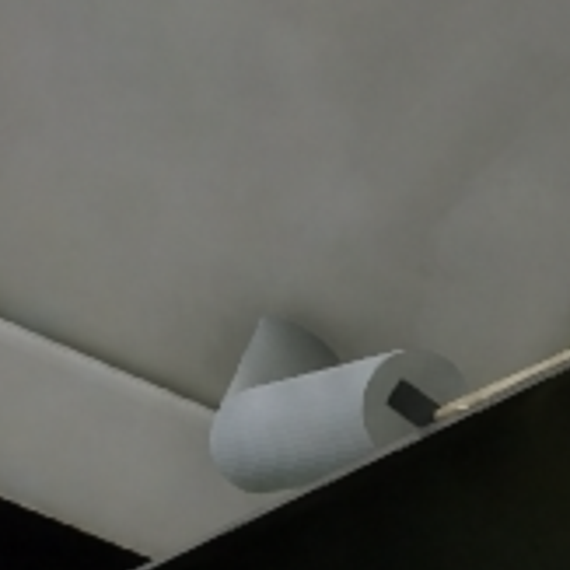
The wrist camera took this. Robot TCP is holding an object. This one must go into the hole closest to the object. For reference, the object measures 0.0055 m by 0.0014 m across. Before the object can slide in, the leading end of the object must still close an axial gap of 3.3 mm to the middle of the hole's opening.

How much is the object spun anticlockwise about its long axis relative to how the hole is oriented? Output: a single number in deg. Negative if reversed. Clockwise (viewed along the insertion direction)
14
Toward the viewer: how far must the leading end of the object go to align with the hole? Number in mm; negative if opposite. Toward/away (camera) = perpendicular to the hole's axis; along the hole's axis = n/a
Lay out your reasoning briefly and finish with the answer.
Leading end at (455,421), hole at (418,408)
Gap along the axis ≈ 3.3 mm
Pushed straight in, it lands at (442,423)
Its miss has a component of 21.6 px away from the viewer
Scale that way ≈ 7.5 px/mm
Offset = 21.6 / 7.5 = 2.9 mm
Answer: 2.9
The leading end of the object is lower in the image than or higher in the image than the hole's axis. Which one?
lower
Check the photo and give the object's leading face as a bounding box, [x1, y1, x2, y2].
[434, 408, 476, 434]
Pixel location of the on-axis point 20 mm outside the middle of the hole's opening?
(495,393)
